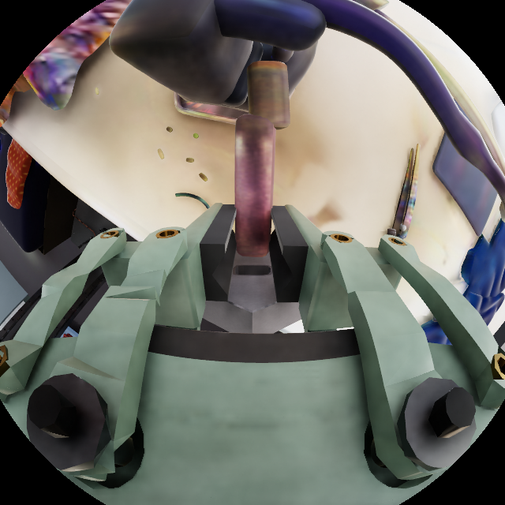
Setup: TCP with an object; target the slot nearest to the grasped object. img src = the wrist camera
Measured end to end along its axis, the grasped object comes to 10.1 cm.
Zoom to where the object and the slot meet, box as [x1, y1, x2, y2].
[160, 130, 330, 300]
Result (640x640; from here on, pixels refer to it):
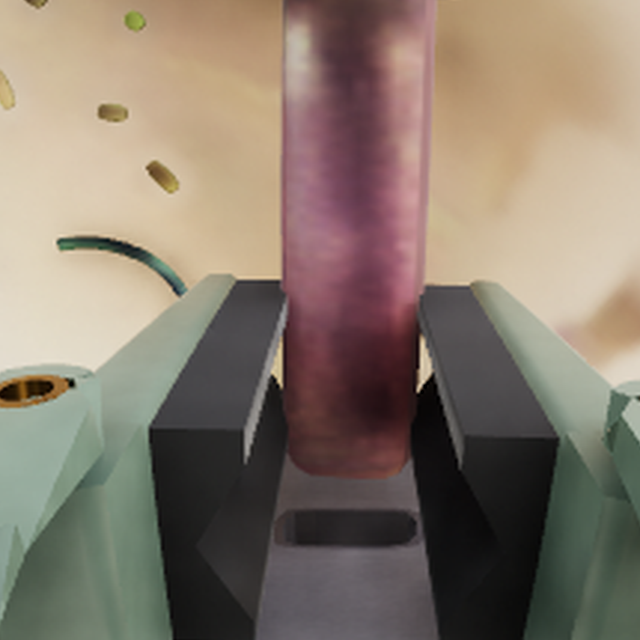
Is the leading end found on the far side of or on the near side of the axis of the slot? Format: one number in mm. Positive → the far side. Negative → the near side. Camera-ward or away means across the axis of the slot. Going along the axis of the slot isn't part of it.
4.9
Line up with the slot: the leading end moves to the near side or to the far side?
Near side
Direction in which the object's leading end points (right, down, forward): [-0.01, 0.89, 0.46]
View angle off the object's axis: 62°
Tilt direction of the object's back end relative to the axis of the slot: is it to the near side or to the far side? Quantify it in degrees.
0°
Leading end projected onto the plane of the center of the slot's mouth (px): (352, 510)
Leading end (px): (352, 472)
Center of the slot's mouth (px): (349, 527)
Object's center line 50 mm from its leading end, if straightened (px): (355, 112)
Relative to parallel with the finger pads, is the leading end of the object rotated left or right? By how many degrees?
Right, 1°
